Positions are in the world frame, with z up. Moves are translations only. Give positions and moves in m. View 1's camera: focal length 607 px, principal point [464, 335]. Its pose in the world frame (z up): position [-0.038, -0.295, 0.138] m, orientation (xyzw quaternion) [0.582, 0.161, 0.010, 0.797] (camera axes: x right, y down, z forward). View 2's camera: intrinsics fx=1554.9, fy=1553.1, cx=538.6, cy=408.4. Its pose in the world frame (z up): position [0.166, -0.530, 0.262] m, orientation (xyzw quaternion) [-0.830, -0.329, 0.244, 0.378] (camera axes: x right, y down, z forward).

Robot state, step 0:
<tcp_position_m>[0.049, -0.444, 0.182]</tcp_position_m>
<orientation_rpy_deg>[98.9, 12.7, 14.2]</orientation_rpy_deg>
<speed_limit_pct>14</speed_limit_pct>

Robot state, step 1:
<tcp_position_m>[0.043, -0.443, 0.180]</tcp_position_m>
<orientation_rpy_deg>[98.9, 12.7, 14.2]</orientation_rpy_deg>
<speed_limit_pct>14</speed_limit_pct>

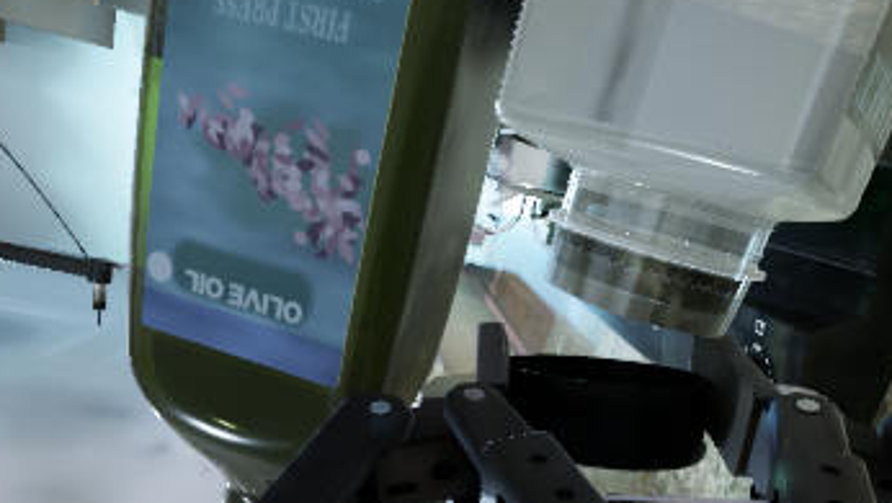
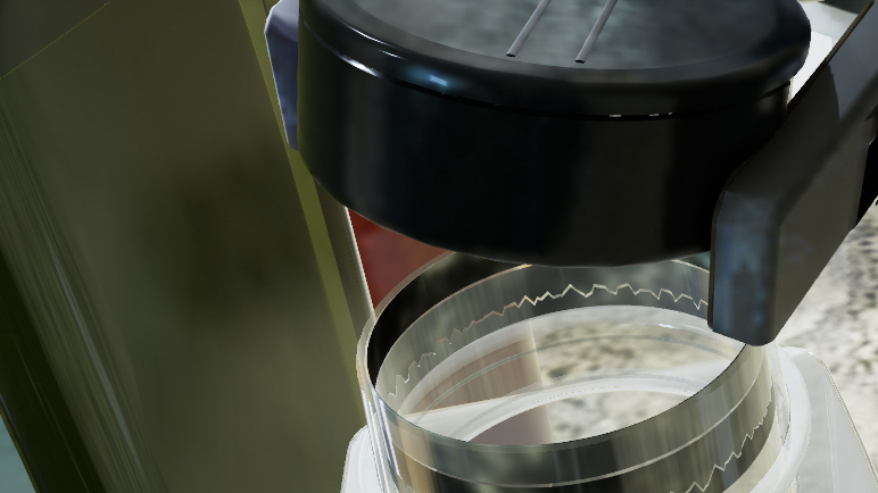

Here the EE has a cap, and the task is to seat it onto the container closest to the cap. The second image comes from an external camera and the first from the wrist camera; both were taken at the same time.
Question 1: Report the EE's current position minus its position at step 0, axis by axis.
[-0.006, 0.001, -0.002]
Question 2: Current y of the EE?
-0.443
